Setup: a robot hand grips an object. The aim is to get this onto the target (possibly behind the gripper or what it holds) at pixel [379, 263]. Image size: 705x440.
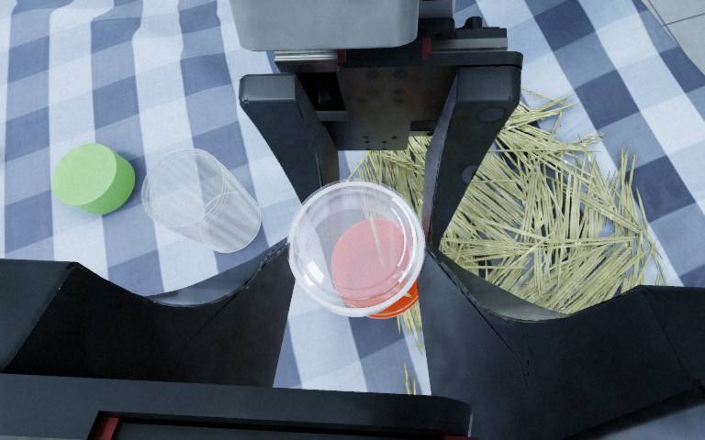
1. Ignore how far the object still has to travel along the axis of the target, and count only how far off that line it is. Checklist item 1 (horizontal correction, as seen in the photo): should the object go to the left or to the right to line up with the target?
Right

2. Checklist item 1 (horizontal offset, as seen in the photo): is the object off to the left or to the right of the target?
Left

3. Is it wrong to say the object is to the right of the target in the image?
Yes

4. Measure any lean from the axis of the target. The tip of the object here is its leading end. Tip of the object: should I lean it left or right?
Right.

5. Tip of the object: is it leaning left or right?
Left.

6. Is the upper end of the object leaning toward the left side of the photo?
No
